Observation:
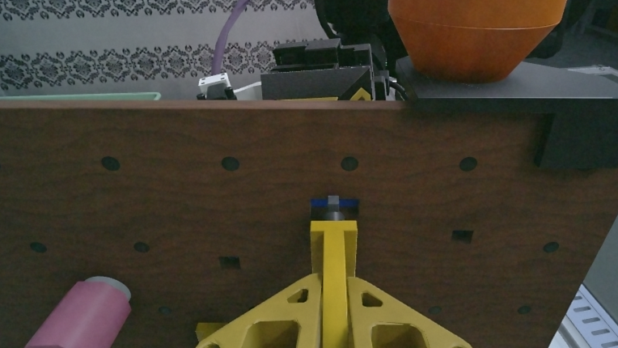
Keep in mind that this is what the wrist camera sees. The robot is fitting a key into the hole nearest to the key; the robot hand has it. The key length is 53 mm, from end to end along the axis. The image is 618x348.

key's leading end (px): (333, 211)
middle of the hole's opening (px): (334, 208)
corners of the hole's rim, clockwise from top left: (309, 199), (359, 199), (358, 217), (310, 217)
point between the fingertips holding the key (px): (334, 290)
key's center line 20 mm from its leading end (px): (333, 259)
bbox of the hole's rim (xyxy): [309, 199, 359, 217]
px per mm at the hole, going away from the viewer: 2.1
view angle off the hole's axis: 43°
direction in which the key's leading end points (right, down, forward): [-0.02, -0.52, 0.85]
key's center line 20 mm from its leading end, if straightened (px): (333, 257)
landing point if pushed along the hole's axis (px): (333, 208)

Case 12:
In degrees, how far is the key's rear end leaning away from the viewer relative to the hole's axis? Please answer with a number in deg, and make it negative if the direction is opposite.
+3
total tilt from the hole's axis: 3°
